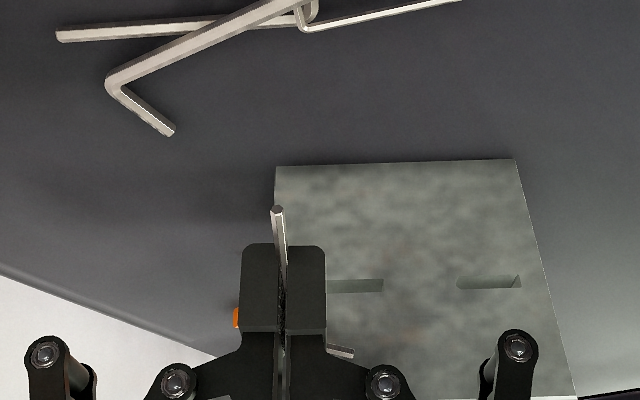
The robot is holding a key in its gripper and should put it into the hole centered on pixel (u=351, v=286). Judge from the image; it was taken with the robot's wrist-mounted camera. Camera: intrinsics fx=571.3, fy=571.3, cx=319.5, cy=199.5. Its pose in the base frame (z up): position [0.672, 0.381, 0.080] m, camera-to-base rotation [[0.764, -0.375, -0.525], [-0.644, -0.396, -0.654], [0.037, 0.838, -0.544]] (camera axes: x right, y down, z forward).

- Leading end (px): (321, 348)
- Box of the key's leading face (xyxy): [290, 337, 354, 359]
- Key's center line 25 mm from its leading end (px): (320, 300)
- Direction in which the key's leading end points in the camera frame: [0.01, 0.62, 0.79]

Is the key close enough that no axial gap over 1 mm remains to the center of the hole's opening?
No
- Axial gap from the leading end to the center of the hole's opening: 10.2 mm
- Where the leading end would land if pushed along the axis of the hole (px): (322, 360)
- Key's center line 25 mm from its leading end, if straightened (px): (319, 310)

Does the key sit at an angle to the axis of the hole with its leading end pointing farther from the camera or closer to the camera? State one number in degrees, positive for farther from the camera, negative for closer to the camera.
-5

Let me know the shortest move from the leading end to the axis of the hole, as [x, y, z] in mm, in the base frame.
[7.2, -5.8, -21.2]

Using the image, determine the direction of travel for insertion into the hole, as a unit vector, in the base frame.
[-0.63, -0.78, 0.00]

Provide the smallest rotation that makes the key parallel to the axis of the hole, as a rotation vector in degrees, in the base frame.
[4, -3, 1]

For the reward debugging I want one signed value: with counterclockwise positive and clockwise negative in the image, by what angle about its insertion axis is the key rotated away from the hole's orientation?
-16°

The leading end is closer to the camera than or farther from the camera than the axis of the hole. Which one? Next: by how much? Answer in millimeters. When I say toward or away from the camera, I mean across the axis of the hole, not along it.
21.8 mm closer

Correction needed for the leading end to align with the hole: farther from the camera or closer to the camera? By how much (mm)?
21.8 mm farther

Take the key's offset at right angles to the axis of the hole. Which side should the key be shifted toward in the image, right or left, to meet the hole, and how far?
Right, 7.8 mm

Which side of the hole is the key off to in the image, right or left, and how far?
Left, 7.8 mm

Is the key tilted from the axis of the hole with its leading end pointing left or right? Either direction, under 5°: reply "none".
none

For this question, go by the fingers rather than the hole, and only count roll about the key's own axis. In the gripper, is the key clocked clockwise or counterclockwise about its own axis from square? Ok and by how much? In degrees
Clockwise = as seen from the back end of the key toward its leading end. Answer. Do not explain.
15° clockwise
